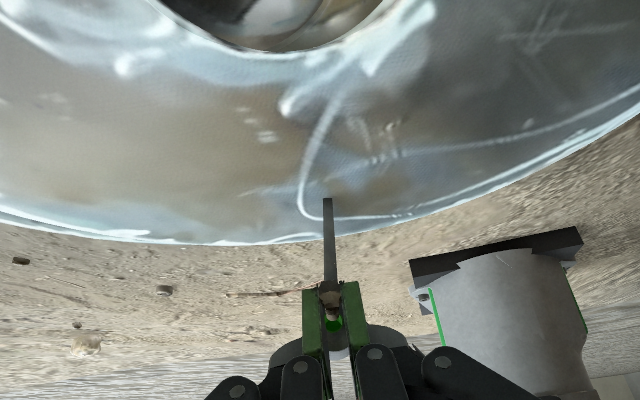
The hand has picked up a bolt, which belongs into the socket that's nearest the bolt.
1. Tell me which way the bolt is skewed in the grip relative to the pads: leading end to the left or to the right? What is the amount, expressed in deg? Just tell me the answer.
Left, 1°
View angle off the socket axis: 12°
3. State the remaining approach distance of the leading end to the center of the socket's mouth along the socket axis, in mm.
Can't tell exactly from nearly end-on: roughly 0 to 7 mm. A look from the side would settle it.
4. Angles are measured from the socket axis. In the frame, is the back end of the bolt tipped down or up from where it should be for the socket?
up
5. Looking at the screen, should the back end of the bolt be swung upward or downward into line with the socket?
downward
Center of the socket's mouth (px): (332, 321)
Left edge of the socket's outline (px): (323, 321)
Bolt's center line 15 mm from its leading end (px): (331, 301)
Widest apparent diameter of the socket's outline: 19 px
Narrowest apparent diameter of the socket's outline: 19 px
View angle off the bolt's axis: 21°
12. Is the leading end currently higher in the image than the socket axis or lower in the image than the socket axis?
Higher
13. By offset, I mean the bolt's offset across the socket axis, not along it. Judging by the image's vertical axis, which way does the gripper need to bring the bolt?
Down
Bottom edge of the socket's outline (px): (332, 331)
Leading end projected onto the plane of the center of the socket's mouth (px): (332, 316)
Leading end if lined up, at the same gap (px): (332, 320)
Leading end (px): (332, 314)
